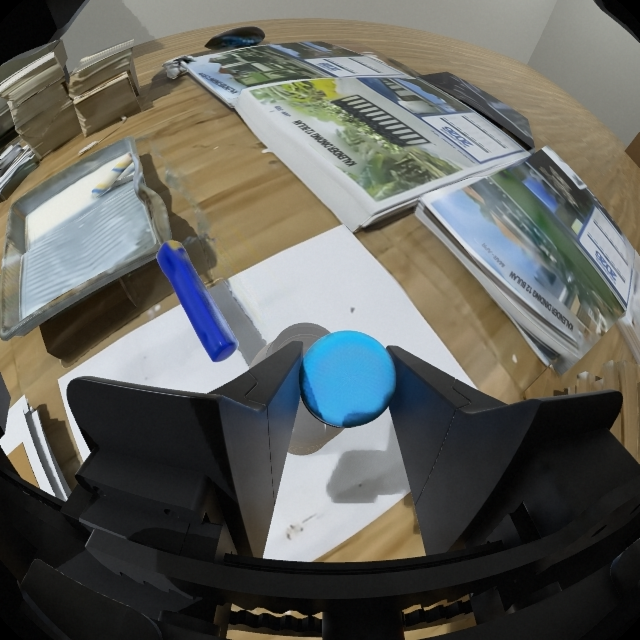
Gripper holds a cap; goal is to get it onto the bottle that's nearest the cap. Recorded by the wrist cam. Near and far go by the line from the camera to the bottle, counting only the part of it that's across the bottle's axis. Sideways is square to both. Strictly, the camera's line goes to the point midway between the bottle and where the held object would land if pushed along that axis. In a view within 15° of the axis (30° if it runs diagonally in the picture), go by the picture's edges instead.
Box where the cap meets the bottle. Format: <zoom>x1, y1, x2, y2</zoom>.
<zoom>220, 290, 450, 520</zoom>
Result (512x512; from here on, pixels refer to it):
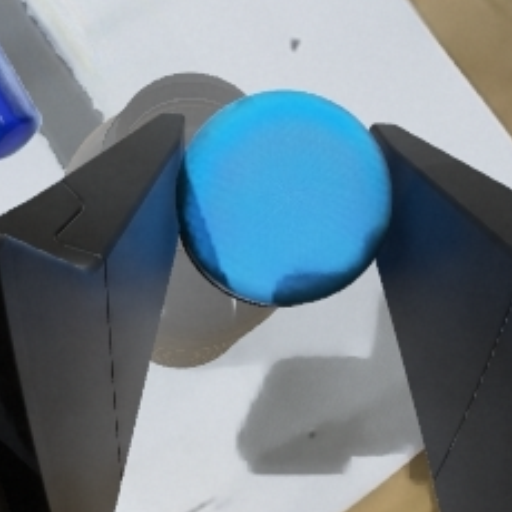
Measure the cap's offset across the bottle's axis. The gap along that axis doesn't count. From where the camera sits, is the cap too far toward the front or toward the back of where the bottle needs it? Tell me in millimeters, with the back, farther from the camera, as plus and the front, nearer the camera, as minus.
-6 mm
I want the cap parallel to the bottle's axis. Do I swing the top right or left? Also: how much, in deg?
right, 1 degree
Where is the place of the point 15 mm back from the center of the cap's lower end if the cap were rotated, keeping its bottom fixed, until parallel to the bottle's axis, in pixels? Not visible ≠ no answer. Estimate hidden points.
(294, 186)
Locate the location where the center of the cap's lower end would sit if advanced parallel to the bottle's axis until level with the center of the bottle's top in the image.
(271, 213)
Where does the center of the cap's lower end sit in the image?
(274, 209)
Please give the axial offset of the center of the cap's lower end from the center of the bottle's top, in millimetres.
3 mm
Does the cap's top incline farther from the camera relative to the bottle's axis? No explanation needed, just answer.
no
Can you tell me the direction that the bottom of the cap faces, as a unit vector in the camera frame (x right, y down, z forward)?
[-0.05, 0.34, 0.94]
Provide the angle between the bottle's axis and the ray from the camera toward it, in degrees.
18 degrees
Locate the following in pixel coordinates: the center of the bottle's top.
(192, 141)
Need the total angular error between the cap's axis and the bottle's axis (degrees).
6 degrees
